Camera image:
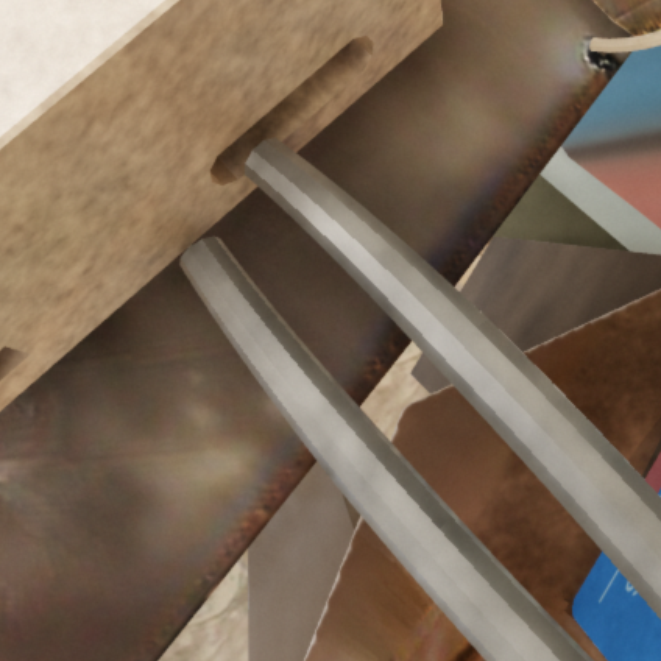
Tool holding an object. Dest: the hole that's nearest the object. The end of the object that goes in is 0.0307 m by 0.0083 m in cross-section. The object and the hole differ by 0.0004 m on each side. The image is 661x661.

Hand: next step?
Tilt the object's rear end 2° to the far side, pivoting on its leading end. Turn it 27° clockwise, as seen from its rear end. Shift the object 16 mm right and 3 mm to the near side. Then slide it straight in.
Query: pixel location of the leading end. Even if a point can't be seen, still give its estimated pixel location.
[229, 204]
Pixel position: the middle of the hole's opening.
[294, 111]
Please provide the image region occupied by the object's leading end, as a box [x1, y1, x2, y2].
[178, 137, 281, 267]
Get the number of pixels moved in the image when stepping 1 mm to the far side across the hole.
3.4
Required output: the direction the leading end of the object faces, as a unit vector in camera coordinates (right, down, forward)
[-0.65, -0.67, 0.36]
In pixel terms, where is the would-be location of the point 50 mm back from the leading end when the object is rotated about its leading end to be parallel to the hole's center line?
[464, 468]
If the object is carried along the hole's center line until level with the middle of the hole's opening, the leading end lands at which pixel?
[219, 193]
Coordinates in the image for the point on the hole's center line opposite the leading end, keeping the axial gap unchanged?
[304, 122]
